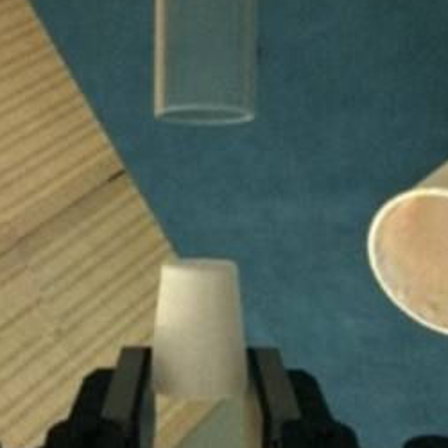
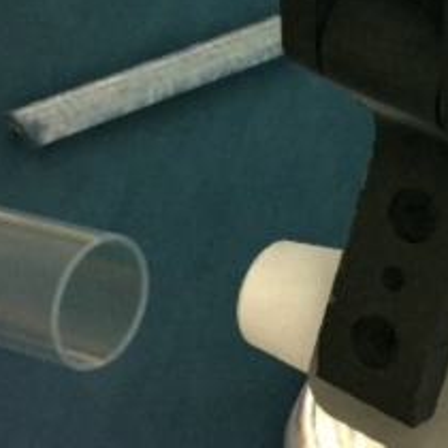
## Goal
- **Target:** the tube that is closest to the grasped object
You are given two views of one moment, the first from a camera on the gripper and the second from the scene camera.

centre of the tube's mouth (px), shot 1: (204, 117)
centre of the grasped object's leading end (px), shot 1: (199, 262)
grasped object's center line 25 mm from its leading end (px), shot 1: (198, 381)
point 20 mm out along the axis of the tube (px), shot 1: (203, 214)
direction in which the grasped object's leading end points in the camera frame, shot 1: [0.01, -0.98, -0.19]
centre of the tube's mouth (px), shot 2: (104, 302)
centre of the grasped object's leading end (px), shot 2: (267, 291)
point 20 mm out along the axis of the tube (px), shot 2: (209, 331)
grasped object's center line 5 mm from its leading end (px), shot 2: (296, 301)
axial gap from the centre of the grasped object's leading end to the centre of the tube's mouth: 29.8 mm
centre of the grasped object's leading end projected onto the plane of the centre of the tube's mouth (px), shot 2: (106, 251)
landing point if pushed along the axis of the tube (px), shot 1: (202, 111)
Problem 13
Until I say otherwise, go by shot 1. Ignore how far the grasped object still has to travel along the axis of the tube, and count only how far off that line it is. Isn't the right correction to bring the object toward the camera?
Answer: No
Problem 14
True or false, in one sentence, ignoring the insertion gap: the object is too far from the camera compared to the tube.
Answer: False, it is not too far from the camera.
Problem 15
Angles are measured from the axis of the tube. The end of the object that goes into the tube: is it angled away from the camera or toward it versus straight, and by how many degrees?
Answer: Toward the camera, 4°
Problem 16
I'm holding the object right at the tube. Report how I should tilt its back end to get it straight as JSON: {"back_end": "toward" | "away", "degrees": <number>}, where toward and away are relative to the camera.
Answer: {"back_end": "toward", "degrees": 4}
